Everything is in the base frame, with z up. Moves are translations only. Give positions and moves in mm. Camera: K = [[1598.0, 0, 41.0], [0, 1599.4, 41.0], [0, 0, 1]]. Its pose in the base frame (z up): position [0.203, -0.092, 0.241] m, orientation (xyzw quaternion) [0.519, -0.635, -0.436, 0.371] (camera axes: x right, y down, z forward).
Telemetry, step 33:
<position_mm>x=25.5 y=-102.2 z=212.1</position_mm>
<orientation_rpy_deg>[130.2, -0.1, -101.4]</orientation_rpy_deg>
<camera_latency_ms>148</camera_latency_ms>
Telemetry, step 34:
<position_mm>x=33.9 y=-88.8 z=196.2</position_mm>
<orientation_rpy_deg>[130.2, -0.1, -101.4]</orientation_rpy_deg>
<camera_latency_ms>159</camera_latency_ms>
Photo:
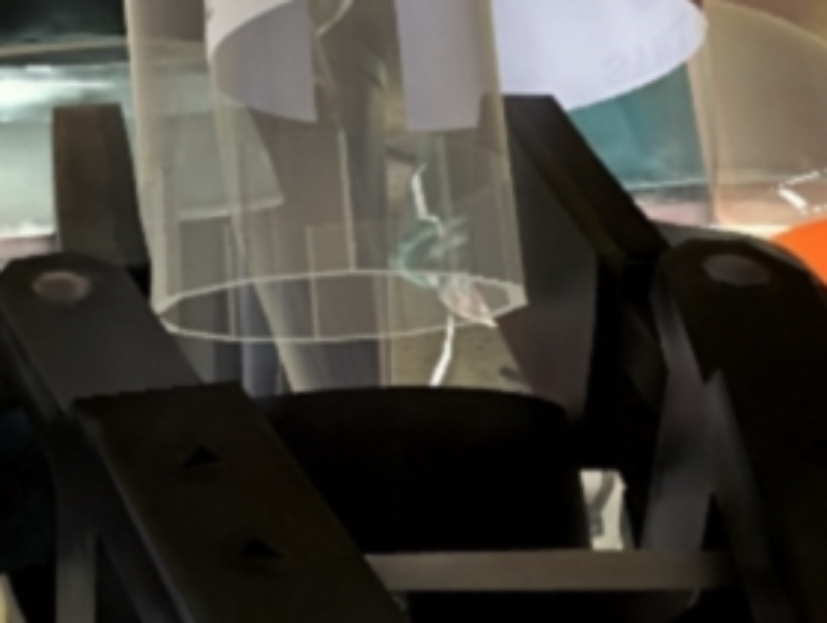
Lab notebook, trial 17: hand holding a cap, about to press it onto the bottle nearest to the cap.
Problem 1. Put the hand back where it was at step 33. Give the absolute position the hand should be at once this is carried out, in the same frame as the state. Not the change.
x=25.5 y=-102.2 z=212.1

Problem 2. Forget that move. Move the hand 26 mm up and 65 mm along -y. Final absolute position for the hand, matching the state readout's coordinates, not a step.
x=33.9 y=-153.8 z=222.2

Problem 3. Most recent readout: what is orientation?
[130.2, -0.1, -101.4]
